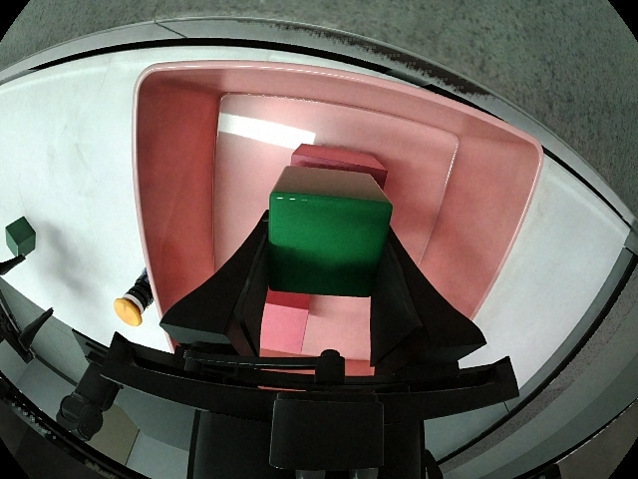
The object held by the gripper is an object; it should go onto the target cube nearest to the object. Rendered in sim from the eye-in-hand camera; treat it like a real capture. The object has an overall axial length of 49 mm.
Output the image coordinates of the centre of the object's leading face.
(324, 208)
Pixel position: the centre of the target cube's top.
(332, 206)
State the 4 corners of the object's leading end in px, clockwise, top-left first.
(284, 164), (371, 173), (357, 247), (281, 241)
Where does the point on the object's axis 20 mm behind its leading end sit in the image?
(324, 223)
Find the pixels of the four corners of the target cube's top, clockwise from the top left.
(291, 152), (388, 170), (366, 254), (280, 241)
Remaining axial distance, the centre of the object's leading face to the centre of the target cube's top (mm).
12 mm
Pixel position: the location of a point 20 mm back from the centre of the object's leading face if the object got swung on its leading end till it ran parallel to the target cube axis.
(324, 222)
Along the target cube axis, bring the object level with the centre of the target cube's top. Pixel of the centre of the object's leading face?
(324, 202)
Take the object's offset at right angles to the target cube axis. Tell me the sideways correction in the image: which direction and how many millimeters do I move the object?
Right, 5 mm
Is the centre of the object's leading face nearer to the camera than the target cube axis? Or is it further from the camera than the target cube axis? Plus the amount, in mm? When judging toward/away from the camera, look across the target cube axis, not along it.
Nearer, 3 mm
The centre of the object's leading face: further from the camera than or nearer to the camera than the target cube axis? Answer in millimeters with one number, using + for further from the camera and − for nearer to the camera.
-3
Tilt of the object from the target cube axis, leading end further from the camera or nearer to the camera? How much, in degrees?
Nearer, 2°
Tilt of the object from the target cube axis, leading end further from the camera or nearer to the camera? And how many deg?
Nearer, 2°
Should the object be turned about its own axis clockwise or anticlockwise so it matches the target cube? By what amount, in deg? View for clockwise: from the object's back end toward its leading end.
Clockwise, 4°
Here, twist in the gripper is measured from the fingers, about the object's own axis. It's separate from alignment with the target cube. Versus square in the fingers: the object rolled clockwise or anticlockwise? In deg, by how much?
0°
